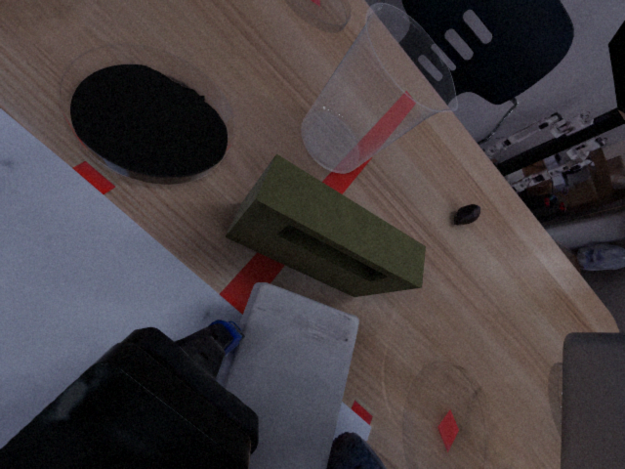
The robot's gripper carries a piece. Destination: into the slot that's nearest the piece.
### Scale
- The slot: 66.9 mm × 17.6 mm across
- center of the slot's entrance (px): (334, 256)
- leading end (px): (310, 299)
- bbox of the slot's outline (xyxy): [276, 224, 389, 281]
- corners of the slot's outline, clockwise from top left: (276, 234), (289, 224), (389, 277), (369, 281)
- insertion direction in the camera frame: [0.27, -0.85, 0.45]
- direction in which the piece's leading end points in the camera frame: [0.29, -0.89, 0.35]
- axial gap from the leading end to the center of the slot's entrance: 0.0251 m
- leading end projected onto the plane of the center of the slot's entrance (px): (322, 258)
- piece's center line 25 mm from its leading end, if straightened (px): (297, 347)
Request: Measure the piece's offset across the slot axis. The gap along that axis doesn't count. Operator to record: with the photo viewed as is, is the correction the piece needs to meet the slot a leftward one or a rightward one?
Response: Rightward
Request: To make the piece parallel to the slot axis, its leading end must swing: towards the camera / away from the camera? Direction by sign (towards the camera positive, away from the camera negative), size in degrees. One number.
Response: -6
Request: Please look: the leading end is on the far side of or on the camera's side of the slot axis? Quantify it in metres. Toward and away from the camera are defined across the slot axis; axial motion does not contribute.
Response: 0.0074 m to the far side
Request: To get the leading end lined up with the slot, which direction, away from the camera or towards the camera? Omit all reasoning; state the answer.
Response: towards
